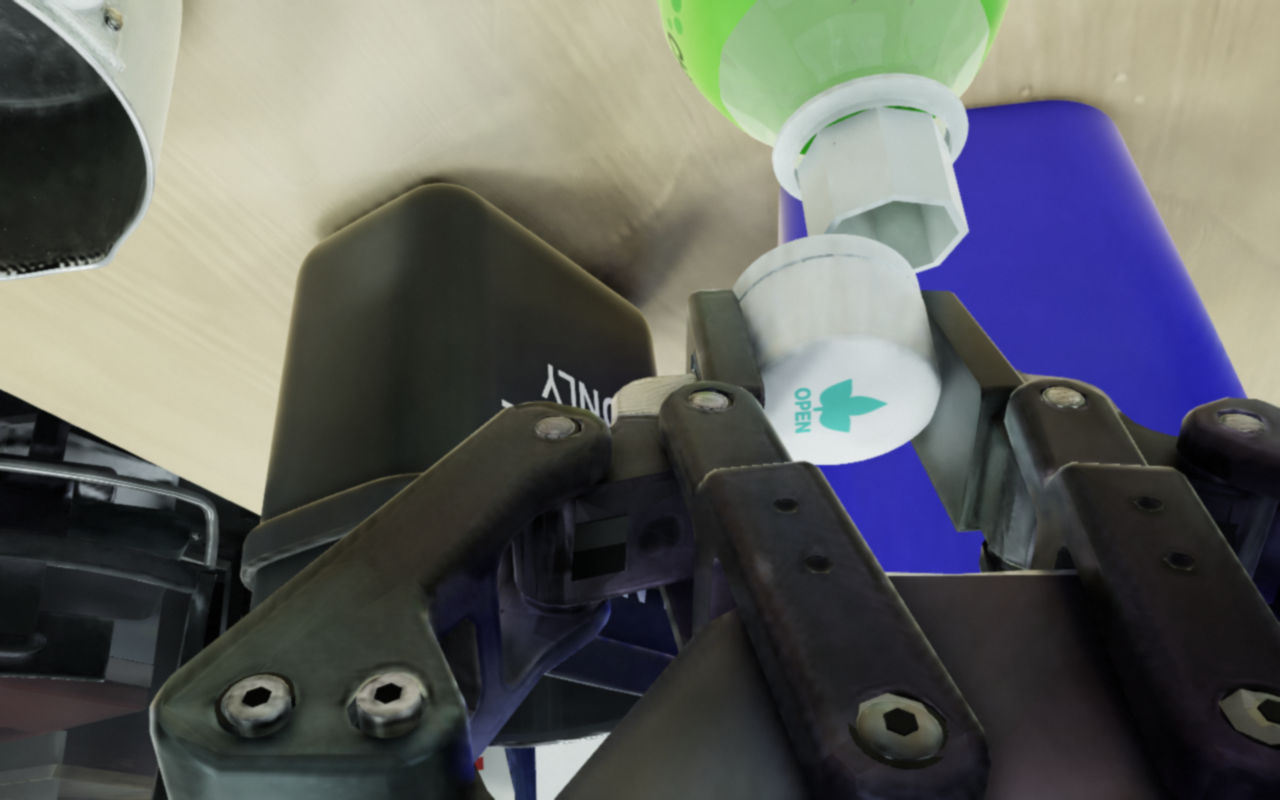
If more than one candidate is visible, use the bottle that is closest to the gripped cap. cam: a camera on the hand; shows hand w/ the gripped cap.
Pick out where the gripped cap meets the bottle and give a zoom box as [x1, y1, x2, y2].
[570, 0, 1150, 580]
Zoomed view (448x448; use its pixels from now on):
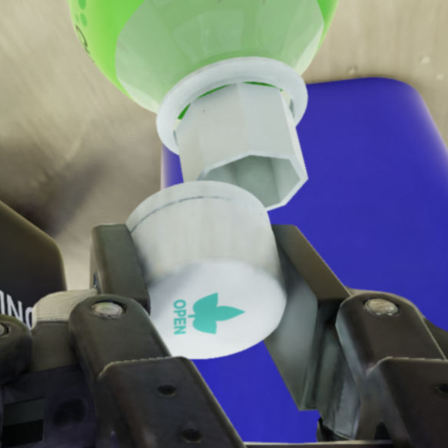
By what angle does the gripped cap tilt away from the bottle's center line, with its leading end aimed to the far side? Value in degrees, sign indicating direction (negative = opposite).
+13
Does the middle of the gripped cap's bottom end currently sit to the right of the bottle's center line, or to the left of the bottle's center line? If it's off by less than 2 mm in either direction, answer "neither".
left
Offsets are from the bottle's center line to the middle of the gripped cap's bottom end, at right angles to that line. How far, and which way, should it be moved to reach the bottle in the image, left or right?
11.8 mm right
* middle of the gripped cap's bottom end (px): [194, 235]
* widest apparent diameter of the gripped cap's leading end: 148 px
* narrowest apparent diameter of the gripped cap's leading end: 101 px
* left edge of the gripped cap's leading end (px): [122, 249]
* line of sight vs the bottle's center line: 57°
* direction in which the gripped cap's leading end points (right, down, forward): [0.00, -0.78, 0.63]
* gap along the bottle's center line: 9.2 mm
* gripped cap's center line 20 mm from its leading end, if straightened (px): [209, 323]
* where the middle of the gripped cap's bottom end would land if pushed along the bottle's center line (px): [188, 197]
